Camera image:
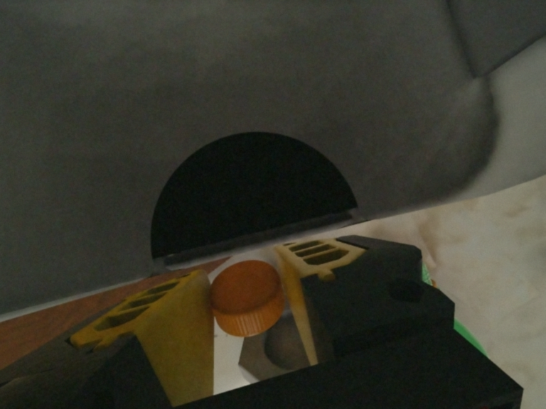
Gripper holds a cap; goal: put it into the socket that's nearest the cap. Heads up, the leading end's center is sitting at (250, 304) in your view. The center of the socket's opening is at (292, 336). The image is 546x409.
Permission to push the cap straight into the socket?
Not yet. Tilt the cap's back end 4 degrees toward the viewer, pivoting on its leading end. Shift the cap 15.0 mm to the right and 1.1 mm away from the viewer. Then guide it straight in.

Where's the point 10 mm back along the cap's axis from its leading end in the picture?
(245, 287)

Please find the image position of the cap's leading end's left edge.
(215, 315)

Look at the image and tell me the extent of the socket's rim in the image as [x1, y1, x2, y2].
[261, 309, 324, 370]

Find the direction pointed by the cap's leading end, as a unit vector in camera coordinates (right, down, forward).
[0.18, 0.87, 0.46]

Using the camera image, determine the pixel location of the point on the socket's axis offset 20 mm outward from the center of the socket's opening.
(287, 311)

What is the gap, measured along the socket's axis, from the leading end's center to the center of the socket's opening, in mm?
33.4

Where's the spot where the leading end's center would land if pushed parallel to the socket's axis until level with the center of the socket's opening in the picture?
(264, 347)

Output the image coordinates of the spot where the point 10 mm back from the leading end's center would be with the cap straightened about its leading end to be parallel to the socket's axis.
(245, 288)

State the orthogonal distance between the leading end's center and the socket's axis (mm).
15.0
